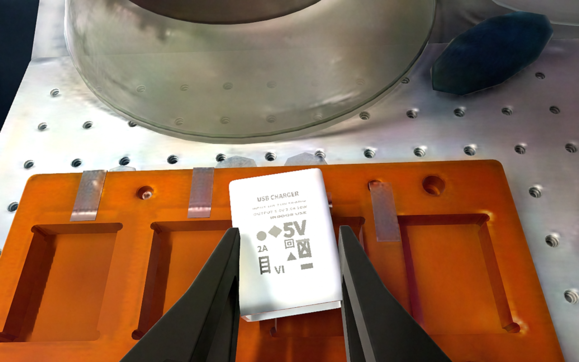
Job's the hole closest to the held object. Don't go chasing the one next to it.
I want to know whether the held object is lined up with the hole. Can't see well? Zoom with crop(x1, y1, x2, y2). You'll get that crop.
crop(130, 32, 460, 362)
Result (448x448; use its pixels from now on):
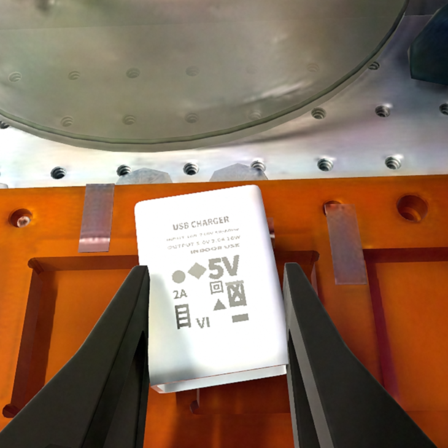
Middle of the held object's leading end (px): x=212, y=298
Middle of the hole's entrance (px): x=258, y=326
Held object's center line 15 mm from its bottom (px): x=210, y=285
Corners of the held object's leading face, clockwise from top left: x=145, y=230, x=256, y=213, x=286, y=373, x=163, y=393
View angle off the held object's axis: 13 degrees
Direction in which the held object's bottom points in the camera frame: [0.03, 0.38, 0.93]
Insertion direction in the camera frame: [0.04, 0.51, 0.86]
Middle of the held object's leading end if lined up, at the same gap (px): x=259, y=317
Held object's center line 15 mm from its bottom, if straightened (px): x=210, y=276

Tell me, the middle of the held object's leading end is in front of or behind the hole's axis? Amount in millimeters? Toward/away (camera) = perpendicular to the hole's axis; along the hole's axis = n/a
6 mm behind

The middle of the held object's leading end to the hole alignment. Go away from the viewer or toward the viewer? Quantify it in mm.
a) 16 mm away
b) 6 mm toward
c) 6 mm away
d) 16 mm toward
b

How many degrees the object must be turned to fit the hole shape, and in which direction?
8° clockwise

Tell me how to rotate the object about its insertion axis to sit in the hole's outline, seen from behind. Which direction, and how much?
Clockwise, 8 degrees

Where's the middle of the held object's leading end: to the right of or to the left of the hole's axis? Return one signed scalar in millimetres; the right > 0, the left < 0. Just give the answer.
-13

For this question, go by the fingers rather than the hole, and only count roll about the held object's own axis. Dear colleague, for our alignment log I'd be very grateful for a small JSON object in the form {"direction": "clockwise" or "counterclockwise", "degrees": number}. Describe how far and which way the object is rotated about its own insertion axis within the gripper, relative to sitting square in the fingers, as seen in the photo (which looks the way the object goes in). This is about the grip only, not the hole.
{"direction": "counterclockwise", "degrees": 8}

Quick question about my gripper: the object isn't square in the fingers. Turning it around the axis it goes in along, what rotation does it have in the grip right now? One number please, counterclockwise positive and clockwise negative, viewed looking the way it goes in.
8°

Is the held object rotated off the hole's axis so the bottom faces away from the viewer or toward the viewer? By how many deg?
9 degrees away

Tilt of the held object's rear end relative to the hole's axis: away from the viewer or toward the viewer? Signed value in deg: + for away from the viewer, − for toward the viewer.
-9
